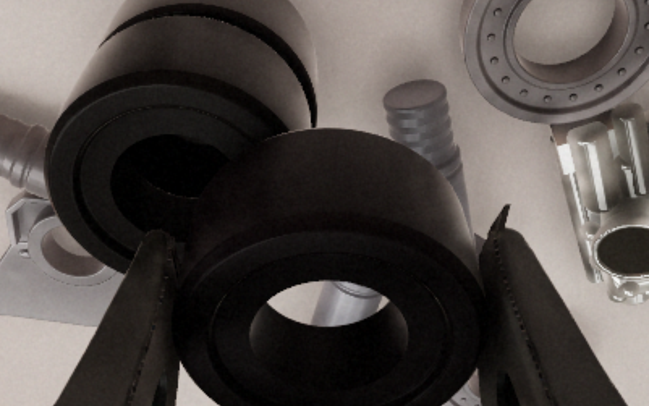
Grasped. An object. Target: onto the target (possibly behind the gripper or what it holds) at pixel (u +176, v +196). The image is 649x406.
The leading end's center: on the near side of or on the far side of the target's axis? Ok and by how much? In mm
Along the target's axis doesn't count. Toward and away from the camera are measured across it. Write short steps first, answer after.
Leading end at (326, 241), target at (176, 196)
Gap along the axis ≈ 4.5 mm
Pushed straight on, it lands at (326, 224)
Its miss has a component of 11.9 px to the far side
Scale that way ≈ 4.71 px/mm
Offset = 11.9 / 4.71 = 2.5 mm
Answer: Far side, 2.5 mm
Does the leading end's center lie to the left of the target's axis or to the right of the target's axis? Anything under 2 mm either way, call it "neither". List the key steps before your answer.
Leading end at (326, 241), target at (176, 196)
Gap along the axis ≈ 4.5 mm
Pushed straight on, it lands at (326, 224)
Its miss has a component of 152.2 px right
Scale that way ≈ 5.95 px/mm
Offset = 152.2 / 5.95 = 25.6 mm
Answer: Right
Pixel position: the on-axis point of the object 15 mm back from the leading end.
(328, 305)
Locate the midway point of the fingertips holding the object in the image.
(329, 249)
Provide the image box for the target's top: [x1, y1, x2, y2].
[46, 78, 307, 293]
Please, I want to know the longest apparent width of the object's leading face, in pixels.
273 px
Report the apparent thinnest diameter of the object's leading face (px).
212 px
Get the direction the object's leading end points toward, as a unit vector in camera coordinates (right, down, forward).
[0.04, -0.59, 0.81]
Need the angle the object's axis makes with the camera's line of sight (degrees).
39°
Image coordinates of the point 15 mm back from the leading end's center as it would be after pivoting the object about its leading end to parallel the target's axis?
(328, 306)
